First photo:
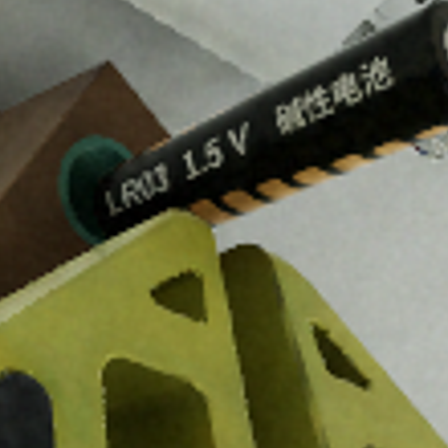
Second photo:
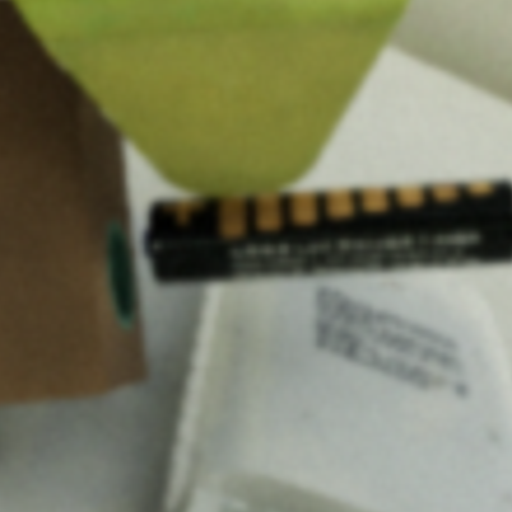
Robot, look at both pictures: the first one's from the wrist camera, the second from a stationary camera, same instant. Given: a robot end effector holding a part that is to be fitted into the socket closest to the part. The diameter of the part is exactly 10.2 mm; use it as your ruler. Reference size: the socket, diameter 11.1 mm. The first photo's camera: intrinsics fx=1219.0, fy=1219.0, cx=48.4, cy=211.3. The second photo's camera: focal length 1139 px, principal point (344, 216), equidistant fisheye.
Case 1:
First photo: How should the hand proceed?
Tilt the part's back end 5° down in the image, pivoting on its leading end. Move the part 2.8 mm up in the image and 2.2 mm farther from the camera. Then slide it straight in.
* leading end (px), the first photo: (121, 215)
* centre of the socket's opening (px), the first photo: (106, 193)
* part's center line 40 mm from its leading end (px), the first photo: (422, 75)
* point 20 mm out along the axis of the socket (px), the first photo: (234, 148)
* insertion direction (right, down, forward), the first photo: [-0.60, 0.21, 0.77]
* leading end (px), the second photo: (144, 243)
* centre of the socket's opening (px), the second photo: (120, 274)
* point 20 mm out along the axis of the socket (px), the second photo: (284, 255)
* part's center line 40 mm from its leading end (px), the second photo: (477, 223)
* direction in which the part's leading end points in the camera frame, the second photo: [-1.00, 0.06, -0.04]
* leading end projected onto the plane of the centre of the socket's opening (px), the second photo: (115, 247)
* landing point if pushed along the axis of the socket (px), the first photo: (100, 222)
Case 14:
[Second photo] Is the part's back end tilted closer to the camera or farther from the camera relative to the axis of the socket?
farther
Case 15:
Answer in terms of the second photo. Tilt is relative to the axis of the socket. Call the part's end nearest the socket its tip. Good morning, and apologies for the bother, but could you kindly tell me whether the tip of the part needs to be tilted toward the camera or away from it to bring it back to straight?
Away
